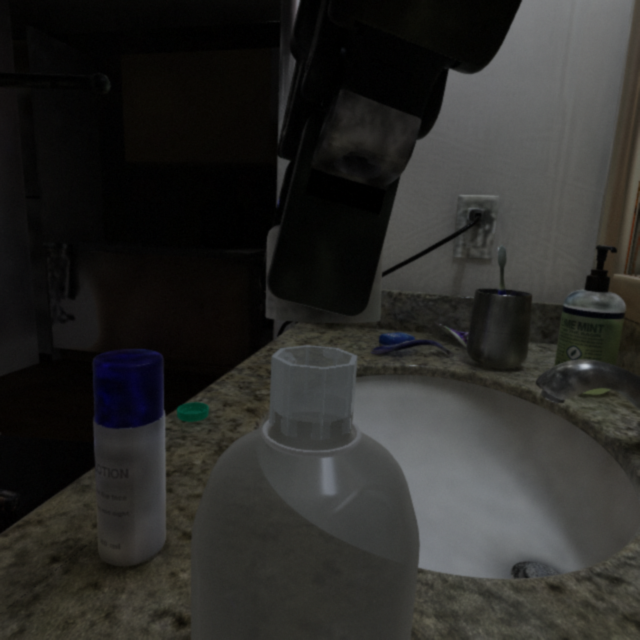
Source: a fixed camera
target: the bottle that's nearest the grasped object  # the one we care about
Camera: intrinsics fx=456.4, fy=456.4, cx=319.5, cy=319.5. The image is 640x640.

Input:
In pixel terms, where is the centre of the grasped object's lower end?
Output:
[322, 317]
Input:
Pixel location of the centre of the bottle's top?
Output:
[315, 355]
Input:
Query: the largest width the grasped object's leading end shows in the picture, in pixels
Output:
115 px
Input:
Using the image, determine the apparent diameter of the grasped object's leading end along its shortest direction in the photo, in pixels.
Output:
9 px
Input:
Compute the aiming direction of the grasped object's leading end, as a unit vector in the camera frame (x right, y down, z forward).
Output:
[-0.03, 1.00, 0.08]
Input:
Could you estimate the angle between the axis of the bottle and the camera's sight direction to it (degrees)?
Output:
74 deg
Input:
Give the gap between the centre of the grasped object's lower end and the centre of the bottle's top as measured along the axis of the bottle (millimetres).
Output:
11.3 mm
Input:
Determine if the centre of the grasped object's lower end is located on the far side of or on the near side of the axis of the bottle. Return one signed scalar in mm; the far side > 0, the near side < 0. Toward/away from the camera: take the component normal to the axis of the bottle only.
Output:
-5.2
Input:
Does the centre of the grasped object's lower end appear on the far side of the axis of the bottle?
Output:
No
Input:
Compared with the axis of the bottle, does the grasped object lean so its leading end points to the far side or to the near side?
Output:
Near side
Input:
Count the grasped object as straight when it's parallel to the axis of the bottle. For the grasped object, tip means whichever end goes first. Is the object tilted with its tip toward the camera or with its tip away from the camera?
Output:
It's tilted 7° with its tip toward the camera.
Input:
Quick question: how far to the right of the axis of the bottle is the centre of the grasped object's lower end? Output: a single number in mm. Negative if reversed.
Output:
1.5
